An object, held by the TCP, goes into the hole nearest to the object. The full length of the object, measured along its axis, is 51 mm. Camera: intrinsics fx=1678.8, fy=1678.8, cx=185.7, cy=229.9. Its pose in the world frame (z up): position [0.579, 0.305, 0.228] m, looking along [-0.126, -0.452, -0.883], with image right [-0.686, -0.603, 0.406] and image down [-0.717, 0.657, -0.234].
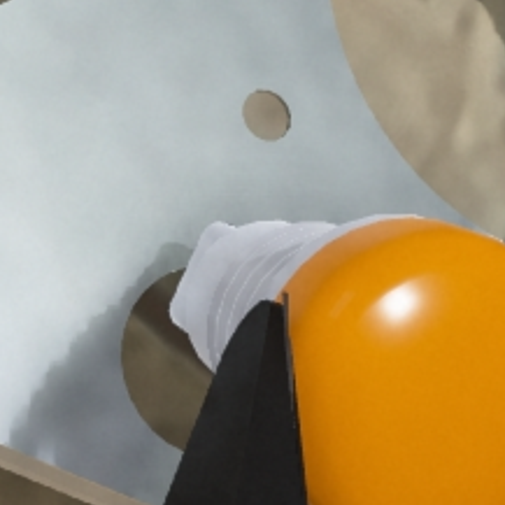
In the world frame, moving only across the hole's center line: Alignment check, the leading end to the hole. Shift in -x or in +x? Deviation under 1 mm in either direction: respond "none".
-x
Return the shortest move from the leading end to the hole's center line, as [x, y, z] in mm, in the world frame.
[-4.5, 4.6, 0.0]
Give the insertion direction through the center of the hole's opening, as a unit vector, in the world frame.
[0.00, 0.00, -1.00]
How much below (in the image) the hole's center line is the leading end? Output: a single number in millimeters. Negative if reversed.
-6
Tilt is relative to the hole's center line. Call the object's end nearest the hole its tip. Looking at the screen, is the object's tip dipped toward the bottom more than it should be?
No
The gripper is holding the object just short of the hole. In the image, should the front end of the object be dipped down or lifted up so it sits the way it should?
down
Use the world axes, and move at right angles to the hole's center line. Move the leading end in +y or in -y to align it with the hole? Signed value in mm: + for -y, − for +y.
-5
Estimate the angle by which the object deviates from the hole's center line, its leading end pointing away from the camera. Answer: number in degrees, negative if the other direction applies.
14
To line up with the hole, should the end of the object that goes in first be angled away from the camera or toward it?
toward
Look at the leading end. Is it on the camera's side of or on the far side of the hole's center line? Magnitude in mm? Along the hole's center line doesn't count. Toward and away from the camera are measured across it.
far side, 2 mm
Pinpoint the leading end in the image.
[237, 289]
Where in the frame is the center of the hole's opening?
[211, 360]
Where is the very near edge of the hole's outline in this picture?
[129, 396]
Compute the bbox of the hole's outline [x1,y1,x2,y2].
[121, 265, 297, 457]
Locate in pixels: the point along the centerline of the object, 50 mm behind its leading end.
[450, 402]
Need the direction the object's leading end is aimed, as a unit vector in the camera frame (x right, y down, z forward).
[-0.31, -0.15, 0.94]
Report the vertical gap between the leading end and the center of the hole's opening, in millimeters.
8 mm
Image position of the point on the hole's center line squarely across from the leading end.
[241, 348]
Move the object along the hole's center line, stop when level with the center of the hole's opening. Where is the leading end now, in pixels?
[208, 303]
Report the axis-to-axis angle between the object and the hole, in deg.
23 degrees
